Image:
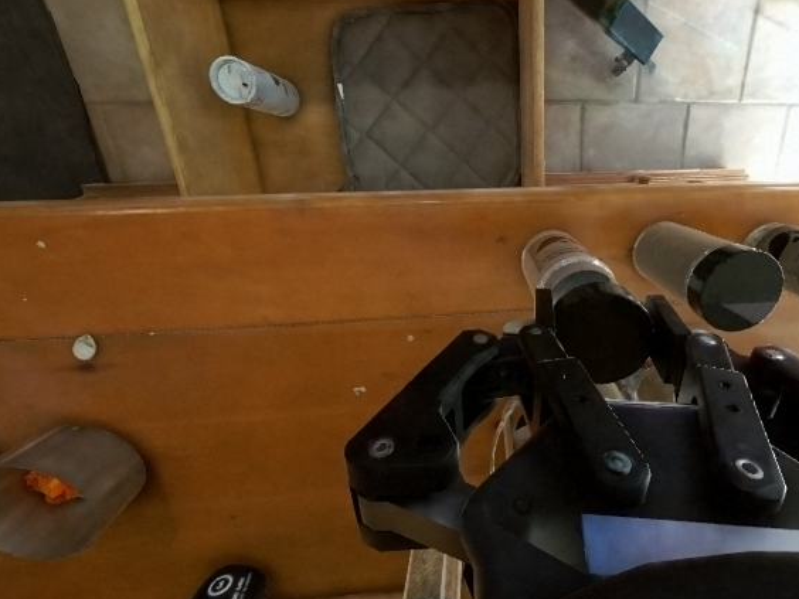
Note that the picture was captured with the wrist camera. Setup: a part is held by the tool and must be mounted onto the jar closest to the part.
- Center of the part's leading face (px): (596, 327)
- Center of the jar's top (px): (584, 306)
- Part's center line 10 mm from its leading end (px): (600, 339)
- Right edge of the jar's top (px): (624, 305)
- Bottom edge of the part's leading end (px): (592, 368)
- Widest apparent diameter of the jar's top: 83 px
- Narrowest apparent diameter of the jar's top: 72 px
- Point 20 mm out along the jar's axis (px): (596, 324)
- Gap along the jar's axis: 18.7 mm
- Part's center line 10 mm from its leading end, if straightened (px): (603, 337)
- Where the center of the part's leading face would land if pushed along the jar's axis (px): (585, 310)
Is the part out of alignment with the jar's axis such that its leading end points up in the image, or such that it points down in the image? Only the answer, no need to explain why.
Up
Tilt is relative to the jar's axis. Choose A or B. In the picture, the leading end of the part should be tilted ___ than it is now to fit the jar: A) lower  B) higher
A
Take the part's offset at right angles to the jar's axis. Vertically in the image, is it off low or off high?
Low
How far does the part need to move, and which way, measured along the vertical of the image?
2.1 mm toward the top
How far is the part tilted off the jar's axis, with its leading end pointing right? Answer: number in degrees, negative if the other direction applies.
8
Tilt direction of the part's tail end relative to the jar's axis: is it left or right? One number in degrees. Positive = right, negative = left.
-8
